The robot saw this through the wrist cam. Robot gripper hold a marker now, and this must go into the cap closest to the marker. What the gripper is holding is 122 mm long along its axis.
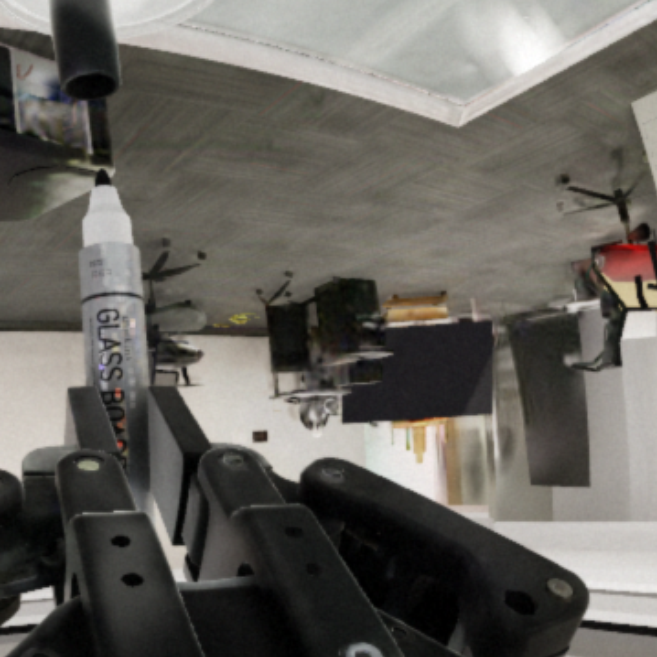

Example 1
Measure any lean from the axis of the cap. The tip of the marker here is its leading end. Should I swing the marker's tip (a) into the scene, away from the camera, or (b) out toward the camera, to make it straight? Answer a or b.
b
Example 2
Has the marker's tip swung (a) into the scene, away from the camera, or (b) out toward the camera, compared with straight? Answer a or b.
a
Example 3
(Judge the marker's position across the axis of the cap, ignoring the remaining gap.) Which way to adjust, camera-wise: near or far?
Near.
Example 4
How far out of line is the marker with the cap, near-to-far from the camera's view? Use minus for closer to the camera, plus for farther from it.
+10 mm
